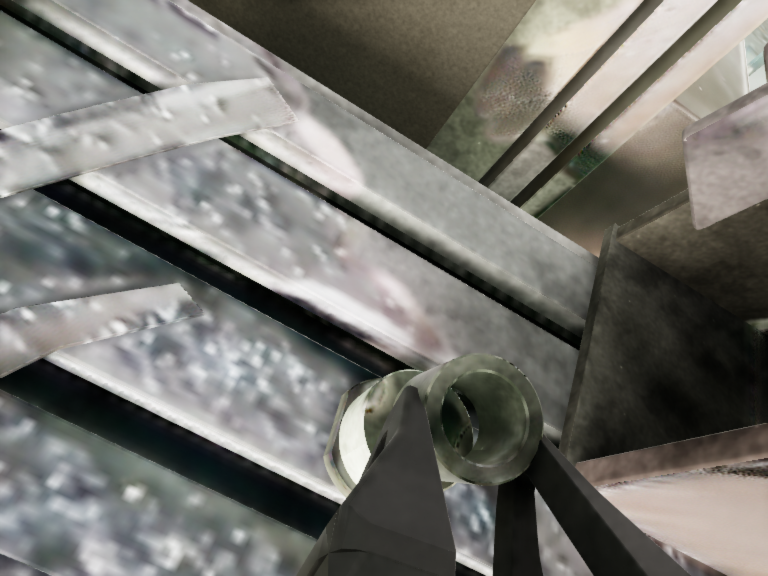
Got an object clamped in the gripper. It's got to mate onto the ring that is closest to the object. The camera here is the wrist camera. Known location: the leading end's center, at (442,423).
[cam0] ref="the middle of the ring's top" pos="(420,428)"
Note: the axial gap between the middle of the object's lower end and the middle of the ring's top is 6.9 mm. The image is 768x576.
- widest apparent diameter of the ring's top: 130 px
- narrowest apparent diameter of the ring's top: 107 px
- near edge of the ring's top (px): (369,456)
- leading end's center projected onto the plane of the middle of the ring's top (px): (432,429)
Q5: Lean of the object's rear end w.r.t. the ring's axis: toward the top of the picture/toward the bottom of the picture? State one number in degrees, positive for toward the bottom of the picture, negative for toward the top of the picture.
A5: 6
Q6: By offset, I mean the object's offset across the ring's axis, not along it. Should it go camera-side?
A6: Yes.
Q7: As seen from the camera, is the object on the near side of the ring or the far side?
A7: far
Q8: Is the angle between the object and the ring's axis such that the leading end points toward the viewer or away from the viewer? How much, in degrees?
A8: away, 15°
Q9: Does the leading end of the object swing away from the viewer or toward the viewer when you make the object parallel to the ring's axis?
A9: toward
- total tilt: 16°
